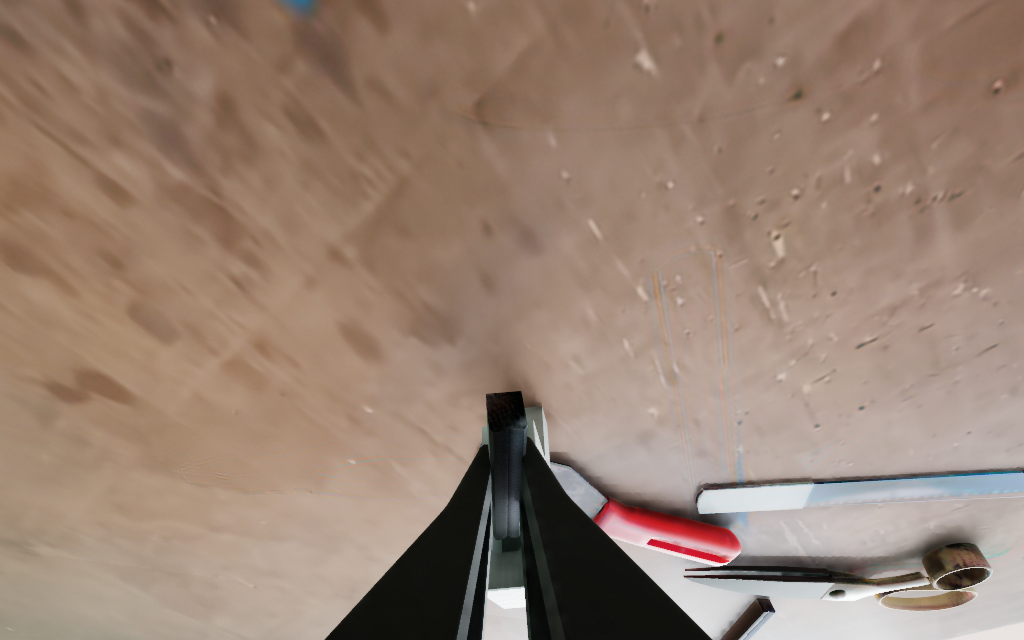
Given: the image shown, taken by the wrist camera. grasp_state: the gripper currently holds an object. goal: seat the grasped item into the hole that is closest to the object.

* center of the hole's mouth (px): (505, 530)
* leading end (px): (505, 520)
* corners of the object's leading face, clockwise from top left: (490, 504), (516, 501), (521, 536), (493, 540)
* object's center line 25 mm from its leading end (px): (506, 482)
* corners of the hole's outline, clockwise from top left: (490, 511), (519, 508), (521, 550), (490, 553)
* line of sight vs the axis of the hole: 19°
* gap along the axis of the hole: 2 mm
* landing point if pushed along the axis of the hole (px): (506, 521)

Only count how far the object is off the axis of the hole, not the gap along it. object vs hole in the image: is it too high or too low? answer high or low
high

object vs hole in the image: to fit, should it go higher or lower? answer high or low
low

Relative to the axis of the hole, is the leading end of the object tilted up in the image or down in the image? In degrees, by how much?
down, 7°

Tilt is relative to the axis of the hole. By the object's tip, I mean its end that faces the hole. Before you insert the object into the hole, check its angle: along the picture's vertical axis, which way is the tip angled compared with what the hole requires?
Down

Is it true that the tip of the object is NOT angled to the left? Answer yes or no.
no

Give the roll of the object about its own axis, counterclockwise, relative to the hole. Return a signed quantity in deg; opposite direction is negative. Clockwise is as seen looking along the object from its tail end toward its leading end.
+5
